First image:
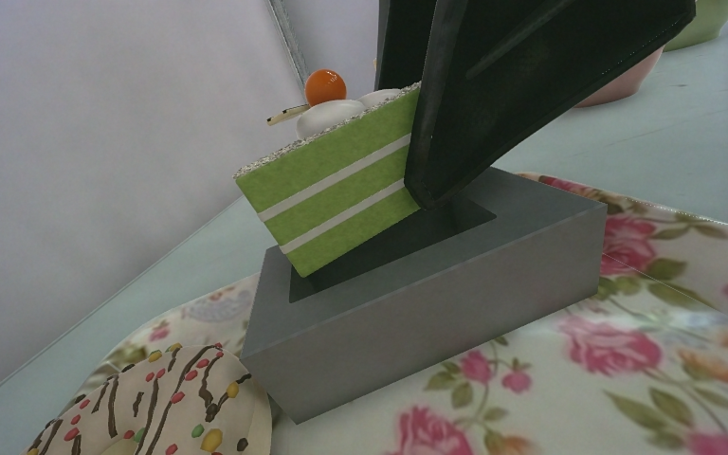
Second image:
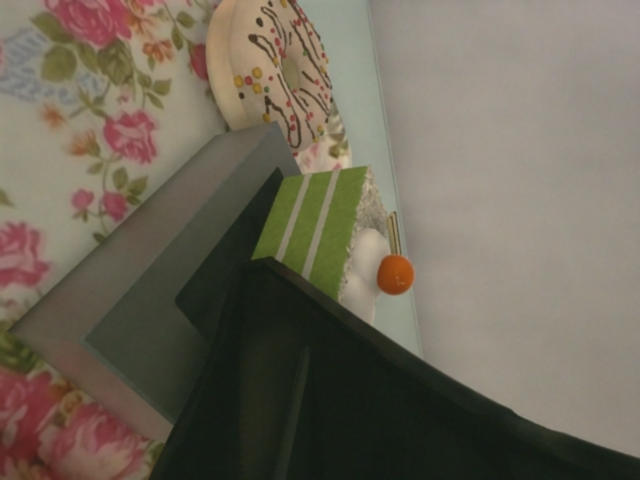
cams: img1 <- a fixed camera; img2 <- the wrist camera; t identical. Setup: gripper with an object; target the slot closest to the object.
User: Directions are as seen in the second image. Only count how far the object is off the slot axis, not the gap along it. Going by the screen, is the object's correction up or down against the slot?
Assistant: The correction is up on the screen.
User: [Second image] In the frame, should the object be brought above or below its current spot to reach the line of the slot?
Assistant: Above
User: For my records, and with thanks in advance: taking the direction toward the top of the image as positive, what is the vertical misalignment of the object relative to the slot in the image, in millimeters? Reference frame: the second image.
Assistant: -4.9 mm
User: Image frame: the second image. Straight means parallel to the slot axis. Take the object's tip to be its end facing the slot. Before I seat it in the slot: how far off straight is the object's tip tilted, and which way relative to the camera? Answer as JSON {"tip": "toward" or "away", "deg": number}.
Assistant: {"tip": "toward", "deg": 6}
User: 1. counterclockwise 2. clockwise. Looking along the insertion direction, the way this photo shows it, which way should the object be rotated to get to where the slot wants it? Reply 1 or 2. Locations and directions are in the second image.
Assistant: 2
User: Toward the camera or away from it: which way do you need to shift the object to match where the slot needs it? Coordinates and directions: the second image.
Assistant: Toward
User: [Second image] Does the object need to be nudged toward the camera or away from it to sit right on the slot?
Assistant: Toward it
